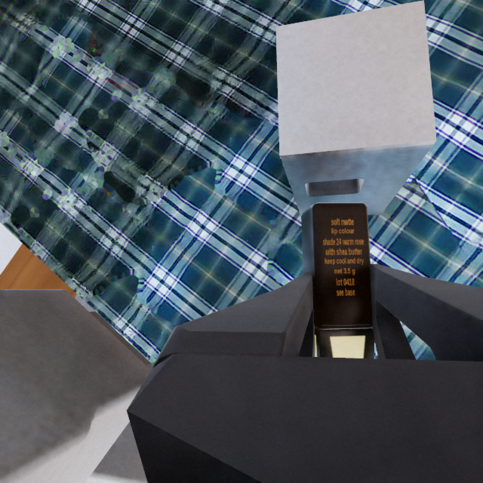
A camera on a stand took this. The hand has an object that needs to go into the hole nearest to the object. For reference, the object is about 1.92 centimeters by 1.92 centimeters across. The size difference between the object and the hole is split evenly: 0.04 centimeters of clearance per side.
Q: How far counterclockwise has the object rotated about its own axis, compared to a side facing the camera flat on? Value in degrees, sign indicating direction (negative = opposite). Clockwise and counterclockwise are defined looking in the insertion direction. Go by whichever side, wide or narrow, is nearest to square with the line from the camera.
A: -19

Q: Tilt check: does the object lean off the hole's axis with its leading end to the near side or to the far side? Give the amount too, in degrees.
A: 1° to the near side

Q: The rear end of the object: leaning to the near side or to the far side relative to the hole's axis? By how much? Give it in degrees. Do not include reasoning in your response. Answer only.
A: 1° to the far side

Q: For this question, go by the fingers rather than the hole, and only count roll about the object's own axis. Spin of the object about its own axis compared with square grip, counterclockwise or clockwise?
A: clockwise

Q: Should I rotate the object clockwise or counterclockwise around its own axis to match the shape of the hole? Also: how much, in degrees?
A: 17° counterclockwise

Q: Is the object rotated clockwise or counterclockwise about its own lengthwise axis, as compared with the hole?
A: clockwise

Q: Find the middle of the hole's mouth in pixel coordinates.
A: (333,188)

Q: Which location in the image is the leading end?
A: (332,207)

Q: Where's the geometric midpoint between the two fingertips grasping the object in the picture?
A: (340,285)

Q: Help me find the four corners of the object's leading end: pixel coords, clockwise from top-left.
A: (300,212), (313,201), (368,201), (348,212)

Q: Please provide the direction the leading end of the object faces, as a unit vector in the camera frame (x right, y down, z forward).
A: [-0.02, -0.99, 0.11]

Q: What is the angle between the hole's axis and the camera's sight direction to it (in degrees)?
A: 75

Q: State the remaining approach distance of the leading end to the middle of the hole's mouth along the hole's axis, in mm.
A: 7.9 mm

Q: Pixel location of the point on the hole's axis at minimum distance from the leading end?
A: (334,209)

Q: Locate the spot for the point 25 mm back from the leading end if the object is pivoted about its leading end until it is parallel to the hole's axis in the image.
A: (335,277)

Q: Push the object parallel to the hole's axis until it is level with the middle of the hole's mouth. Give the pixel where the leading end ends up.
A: (331,186)
